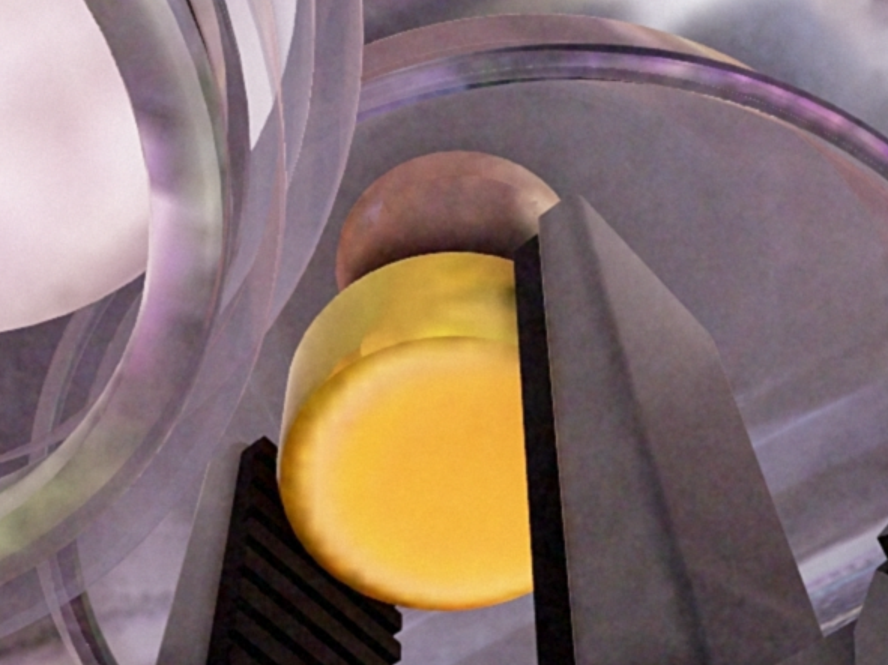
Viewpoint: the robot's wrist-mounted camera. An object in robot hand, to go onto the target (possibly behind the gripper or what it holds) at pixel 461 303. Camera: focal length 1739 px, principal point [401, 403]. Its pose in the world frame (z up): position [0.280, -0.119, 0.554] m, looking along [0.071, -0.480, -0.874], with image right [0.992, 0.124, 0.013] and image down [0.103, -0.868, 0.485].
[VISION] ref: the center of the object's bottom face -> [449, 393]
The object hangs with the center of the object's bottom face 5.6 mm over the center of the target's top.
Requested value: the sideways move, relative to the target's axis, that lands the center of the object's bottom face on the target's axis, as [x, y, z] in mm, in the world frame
[0.4, 7.0, 0.0]

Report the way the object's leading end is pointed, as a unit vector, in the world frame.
[-0.02, 0.11, -0.99]

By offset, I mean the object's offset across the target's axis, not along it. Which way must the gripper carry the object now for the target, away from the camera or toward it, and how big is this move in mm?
Toward the camera, 6.7 mm.

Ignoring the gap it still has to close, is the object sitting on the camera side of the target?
No

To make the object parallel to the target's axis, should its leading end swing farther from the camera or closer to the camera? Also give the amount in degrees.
farther, 6°

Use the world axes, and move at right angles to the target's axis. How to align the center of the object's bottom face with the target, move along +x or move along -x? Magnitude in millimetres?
+x, 0.4 mm

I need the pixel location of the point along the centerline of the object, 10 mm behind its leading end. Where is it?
[453, 455]

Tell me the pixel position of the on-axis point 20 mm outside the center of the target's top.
[471, 403]

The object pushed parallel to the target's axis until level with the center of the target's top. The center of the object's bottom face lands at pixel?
[447, 365]

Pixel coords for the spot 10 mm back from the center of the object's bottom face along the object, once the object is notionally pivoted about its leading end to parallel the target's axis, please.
[453, 445]
